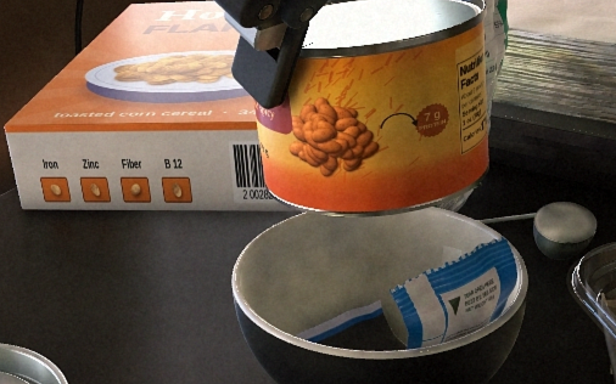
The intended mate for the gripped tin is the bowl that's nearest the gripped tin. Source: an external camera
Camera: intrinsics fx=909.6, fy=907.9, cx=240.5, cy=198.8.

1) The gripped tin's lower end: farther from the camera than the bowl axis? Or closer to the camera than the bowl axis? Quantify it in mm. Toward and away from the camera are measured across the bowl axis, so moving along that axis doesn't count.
0.5 mm farther

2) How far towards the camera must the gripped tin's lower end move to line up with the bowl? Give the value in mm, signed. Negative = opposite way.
0.5

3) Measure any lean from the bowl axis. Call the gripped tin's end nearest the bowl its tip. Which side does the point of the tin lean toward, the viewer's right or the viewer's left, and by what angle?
The viewer's right, 4°

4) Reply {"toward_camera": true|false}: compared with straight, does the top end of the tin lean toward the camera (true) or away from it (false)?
{"toward_camera": false}

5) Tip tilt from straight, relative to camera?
3° toward the camera.

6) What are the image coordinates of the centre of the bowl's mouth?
(376, 267)

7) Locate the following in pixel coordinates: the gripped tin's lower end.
(374, 170)

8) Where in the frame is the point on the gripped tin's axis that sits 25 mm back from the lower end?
(369, 107)

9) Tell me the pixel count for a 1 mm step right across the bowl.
2.5

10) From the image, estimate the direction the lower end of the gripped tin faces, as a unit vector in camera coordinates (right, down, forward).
[0.14, 0.91, 0.39]

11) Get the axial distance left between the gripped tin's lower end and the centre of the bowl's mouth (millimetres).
42.6

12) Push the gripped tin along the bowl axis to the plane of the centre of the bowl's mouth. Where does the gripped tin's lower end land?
(376, 266)
